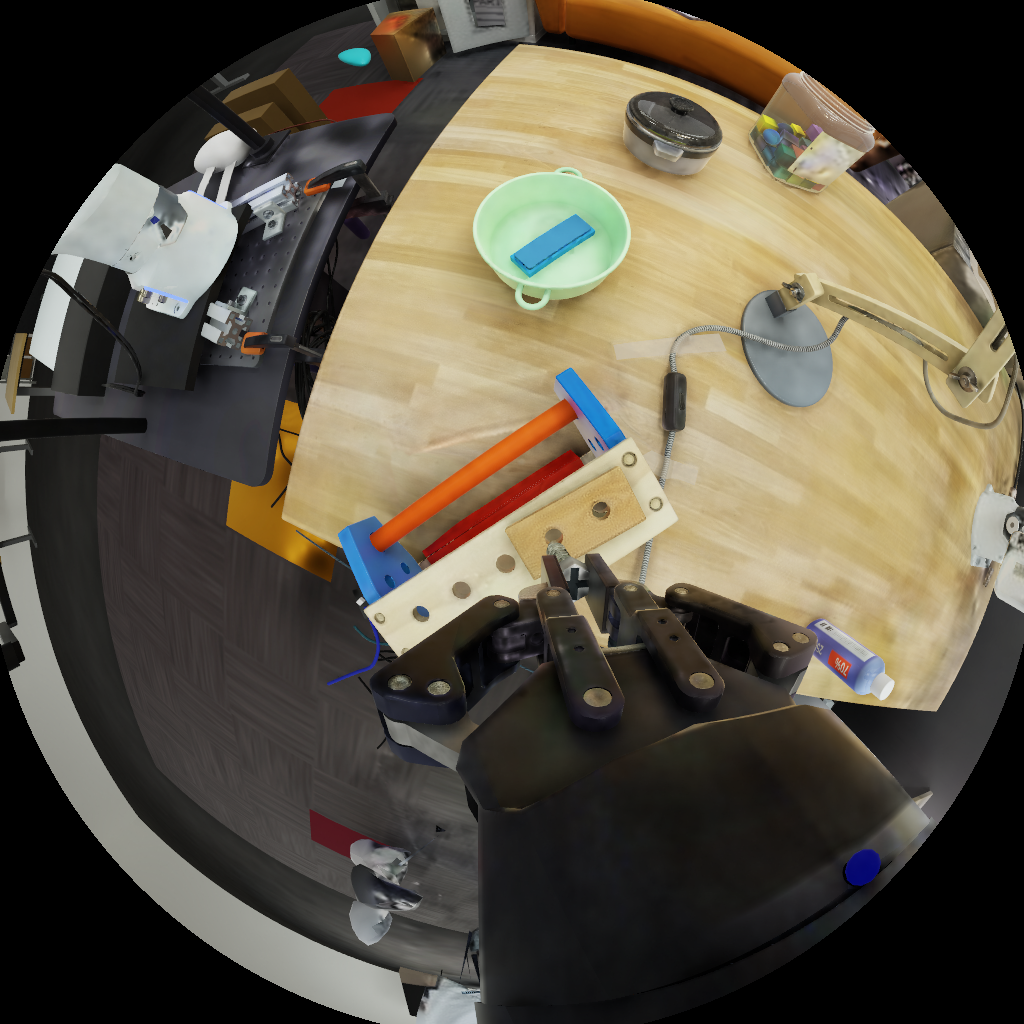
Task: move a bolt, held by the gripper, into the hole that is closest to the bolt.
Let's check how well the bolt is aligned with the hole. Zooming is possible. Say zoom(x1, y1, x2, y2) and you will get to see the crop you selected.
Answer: zoom(490, 480, 590, 580)
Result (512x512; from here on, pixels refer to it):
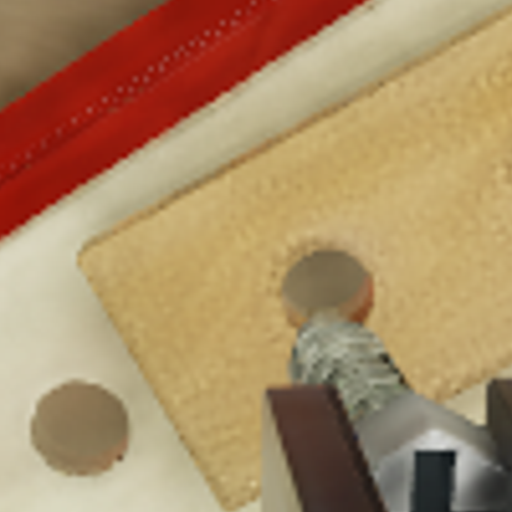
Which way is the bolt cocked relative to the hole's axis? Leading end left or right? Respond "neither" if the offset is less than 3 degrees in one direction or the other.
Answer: left
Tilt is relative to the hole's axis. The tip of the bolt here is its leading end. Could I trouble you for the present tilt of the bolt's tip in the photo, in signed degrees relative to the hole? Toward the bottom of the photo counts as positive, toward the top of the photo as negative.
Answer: -5.0°
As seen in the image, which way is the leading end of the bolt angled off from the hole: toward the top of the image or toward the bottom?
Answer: top
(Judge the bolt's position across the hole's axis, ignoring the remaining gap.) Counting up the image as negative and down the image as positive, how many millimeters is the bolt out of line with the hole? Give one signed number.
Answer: -2.6 mm
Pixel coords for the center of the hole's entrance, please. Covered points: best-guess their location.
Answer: (327, 294)
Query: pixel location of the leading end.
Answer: (325, 341)
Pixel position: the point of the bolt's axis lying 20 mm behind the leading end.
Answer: (360, 406)
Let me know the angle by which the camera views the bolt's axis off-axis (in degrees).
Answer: 22.3 degrees
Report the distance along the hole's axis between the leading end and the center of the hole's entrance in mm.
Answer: Can't tell exactly when looking along the axis: roughly 25 to 51 mm. A look from the side would help.
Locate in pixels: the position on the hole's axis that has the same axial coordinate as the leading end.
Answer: (337, 364)
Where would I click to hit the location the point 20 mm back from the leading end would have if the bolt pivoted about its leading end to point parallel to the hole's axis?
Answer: (330, 390)
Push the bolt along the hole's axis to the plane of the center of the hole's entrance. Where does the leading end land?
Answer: (317, 275)
